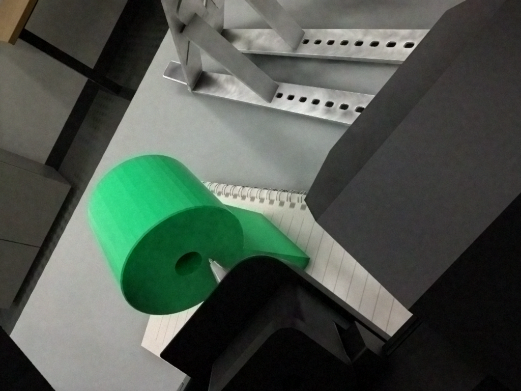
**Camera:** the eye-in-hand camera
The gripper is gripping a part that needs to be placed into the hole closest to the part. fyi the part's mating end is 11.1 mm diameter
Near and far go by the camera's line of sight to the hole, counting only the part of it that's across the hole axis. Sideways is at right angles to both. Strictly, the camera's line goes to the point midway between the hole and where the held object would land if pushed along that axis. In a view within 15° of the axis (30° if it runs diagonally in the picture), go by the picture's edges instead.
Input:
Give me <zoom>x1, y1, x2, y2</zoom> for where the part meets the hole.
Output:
<zoom>150, 200, 250, 300</zoom>
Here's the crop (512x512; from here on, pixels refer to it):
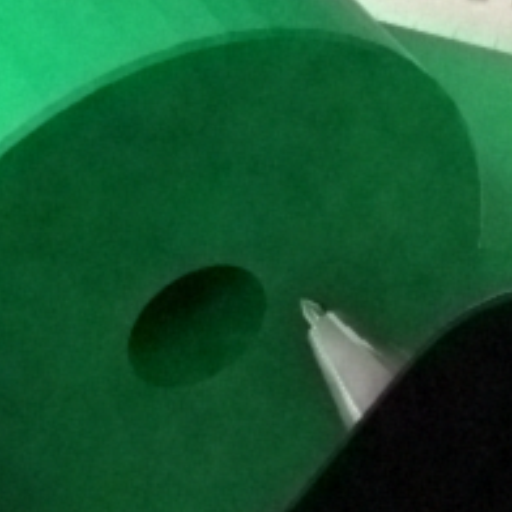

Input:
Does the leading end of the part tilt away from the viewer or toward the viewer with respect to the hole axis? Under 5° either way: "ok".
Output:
Toward

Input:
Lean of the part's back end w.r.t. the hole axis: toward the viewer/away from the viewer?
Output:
Away
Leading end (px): (303,299)
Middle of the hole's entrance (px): (198,327)
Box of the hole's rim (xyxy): [127, 265, 265, 388]
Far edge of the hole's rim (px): (228,365)
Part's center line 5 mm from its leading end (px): (339,343)
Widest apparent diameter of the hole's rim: 155 px
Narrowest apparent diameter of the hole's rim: 101 px
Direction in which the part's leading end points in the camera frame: [-0.65, -0.62, 0.44]
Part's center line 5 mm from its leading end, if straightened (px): (332,336)
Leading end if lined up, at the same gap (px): (223,362)
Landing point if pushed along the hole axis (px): (276,265)
